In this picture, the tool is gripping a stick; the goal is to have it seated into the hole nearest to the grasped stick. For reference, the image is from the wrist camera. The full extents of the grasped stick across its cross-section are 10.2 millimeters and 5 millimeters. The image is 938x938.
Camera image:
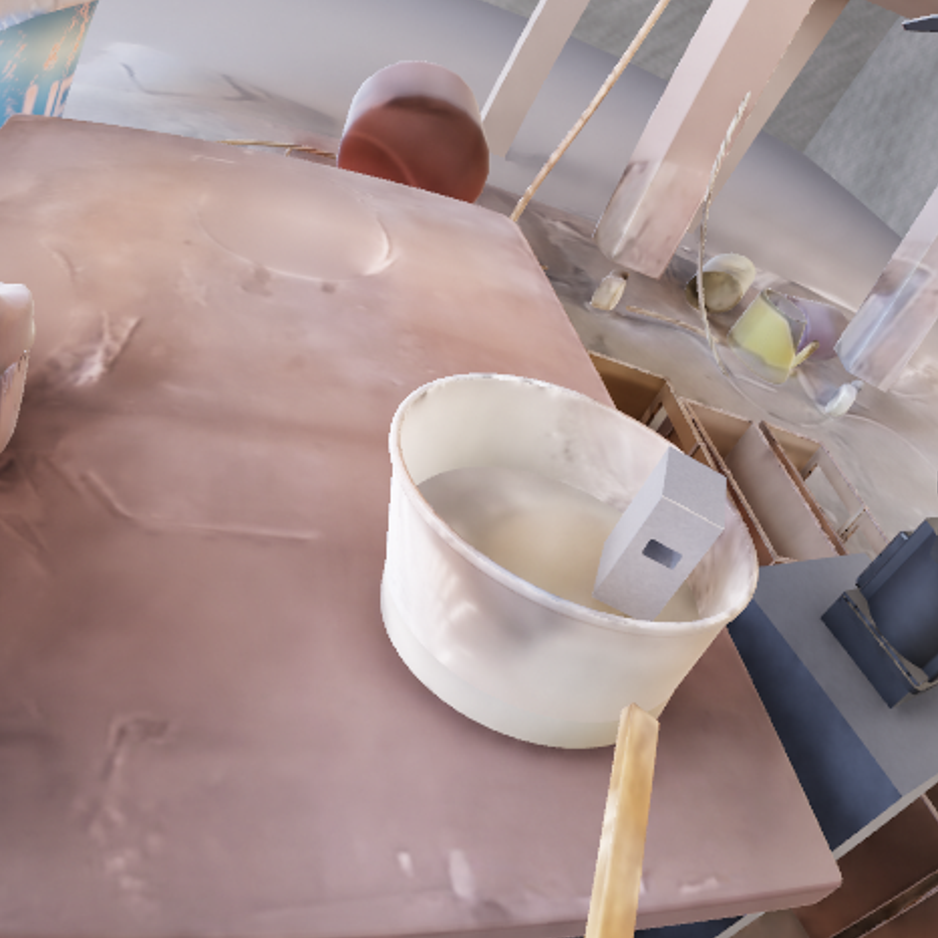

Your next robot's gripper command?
Roll the stick 14° counterclockwise, as seen from its tail end. Then slide it straight in.
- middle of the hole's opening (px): [662, 554]
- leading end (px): [640, 715]
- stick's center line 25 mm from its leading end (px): [630, 786]
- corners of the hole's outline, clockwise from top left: [651, 538], [683, 555], [672, 570], [640, 553]
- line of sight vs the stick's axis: 45°
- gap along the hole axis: 75 mm
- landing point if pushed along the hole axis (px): [663, 554]
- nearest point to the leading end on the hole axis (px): [639, 715]
